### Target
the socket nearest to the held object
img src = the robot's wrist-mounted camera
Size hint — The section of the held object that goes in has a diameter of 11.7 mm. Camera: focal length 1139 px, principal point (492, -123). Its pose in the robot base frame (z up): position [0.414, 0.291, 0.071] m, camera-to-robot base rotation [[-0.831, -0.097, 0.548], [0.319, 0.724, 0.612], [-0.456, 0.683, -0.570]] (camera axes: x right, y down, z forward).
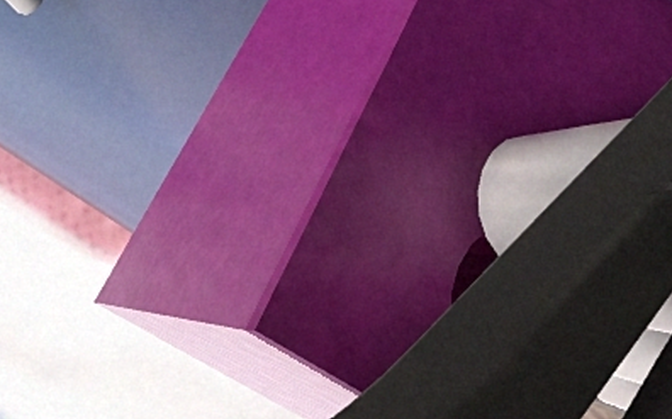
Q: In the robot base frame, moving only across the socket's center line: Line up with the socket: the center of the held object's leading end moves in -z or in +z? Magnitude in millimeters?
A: +z, 7 mm

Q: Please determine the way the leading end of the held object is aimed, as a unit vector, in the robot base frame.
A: [0.91, 0.41, 0.08]

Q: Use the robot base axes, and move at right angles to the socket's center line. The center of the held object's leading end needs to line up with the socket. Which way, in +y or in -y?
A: +y

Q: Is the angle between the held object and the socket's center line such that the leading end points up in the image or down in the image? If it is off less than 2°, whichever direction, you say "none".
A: Down

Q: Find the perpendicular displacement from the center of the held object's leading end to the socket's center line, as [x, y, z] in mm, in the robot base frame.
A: [-2.1, 4.5, 6.9]

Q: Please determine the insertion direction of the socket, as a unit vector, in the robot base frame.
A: [0.91, 0.42, 0.00]

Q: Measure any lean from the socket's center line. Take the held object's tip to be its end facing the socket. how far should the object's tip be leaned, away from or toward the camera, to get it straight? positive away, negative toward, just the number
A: +3°

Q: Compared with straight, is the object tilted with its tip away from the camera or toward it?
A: It's tilted with its tip toward the camera.
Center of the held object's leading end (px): (525, 201)
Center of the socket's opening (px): (510, 301)
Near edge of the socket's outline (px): (450, 300)
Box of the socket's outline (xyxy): [451, 223, 565, 381]
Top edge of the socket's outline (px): (513, 223)
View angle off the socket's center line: 40°
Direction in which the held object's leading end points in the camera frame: [-0.66, 0.27, 0.70]
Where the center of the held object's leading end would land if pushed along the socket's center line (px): (510, 201)
